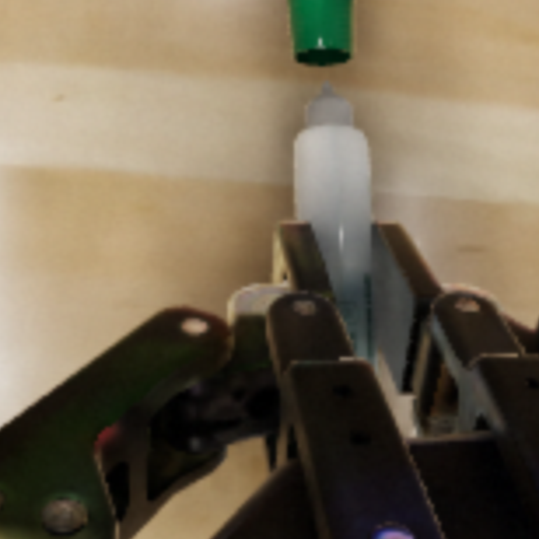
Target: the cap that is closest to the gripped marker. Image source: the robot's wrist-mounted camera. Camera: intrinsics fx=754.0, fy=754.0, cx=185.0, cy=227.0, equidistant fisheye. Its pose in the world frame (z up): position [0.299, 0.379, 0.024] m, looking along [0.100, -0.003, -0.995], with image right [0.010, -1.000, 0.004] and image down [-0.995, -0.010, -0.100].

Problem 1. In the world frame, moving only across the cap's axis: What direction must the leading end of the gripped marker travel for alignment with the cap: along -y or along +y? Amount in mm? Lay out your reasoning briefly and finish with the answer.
Move right ≈ -0.6 mm, along [0.00, -0.98, 0.19]
Move to the far side ≈ -2.3 mm, along [0.00, -0.19, -0.98]
y: -0.6 × -0.98 + -2.3 × -0.19 = 1.0 mm
Answer: 1.0 mm +y
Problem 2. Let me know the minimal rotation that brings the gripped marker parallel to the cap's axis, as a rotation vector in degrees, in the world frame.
[0, -11, 0]
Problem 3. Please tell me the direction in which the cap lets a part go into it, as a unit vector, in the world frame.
[1.00, 0.00, 0.00]
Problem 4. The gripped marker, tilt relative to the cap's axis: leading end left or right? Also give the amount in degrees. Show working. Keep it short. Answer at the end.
Leading end at x=326, y=81
50 mm back along its center line: x=337, y=281
If it were straight, that would be at x=329, y=286
The difference has a component of 7.5 px right
At about 4.33 px/mm, that's 7.5 / 4.33 = 1.7 mm
Its back end leans asin(1.7 / 50) = 2° that way, so its leading end points left
Answer: 2° left
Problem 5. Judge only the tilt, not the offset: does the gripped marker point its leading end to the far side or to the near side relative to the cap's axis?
Far side
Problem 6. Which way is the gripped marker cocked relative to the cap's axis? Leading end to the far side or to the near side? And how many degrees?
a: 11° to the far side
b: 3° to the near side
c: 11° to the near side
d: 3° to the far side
a
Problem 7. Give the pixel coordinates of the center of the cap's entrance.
x=323, y=57
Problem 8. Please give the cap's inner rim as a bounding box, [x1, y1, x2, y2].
[295, 47, 350, 65]
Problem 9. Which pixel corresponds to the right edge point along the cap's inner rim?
x=351, y=56
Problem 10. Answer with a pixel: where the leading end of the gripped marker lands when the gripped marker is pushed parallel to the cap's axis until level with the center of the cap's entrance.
x=325, y=59
